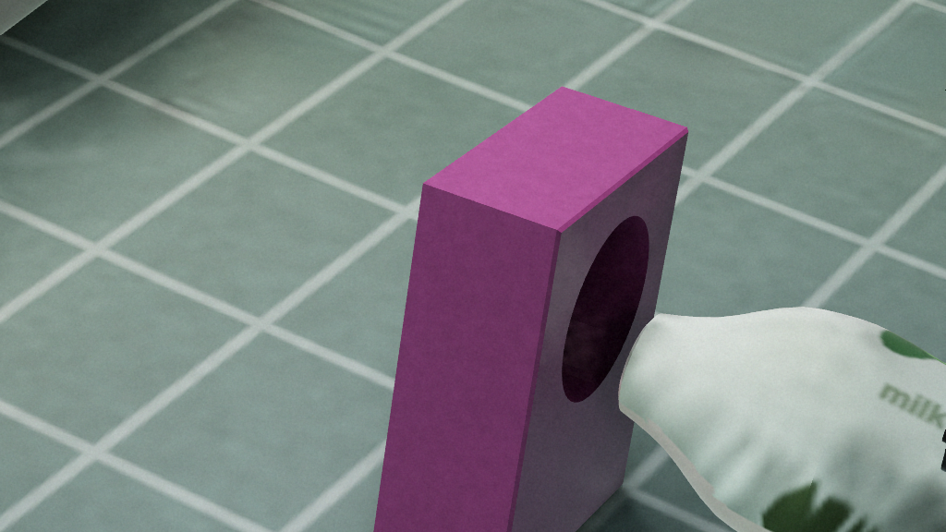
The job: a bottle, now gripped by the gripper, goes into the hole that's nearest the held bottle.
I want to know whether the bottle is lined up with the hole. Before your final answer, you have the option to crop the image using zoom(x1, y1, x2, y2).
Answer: zoom(436, 22, 946, 532)
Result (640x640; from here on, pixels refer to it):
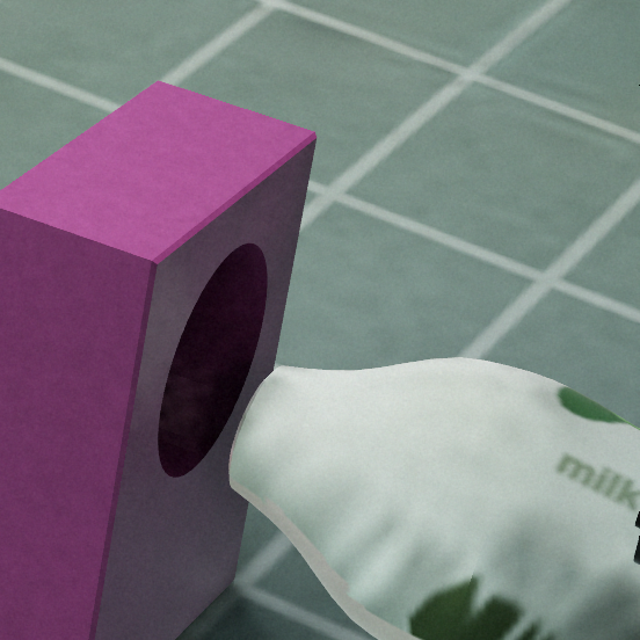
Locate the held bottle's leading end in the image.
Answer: (253, 425)
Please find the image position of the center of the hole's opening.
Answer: (213, 360)
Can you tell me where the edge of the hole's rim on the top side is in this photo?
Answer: (255, 244)
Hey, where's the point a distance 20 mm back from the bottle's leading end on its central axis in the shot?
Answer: (396, 484)
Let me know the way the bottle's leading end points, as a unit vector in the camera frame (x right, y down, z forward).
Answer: [-0.88, -0.36, 0.31]
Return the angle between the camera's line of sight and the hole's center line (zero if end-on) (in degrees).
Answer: 72
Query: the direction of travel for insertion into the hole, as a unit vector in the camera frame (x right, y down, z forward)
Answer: [-0.88, -0.31, 0.35]
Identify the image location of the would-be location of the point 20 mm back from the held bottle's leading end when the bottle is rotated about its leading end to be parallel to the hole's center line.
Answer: (397, 477)
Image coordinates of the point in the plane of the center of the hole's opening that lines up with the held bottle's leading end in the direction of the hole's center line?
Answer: (210, 409)
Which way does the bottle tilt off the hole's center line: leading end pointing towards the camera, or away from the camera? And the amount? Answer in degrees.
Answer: 3° towards
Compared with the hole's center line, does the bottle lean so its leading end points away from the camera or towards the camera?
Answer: Towards
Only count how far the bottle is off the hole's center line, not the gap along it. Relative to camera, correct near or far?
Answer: Near
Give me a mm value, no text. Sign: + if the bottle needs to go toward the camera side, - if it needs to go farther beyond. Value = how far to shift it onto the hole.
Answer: 6
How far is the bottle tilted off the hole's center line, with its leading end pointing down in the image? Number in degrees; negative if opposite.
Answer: -3
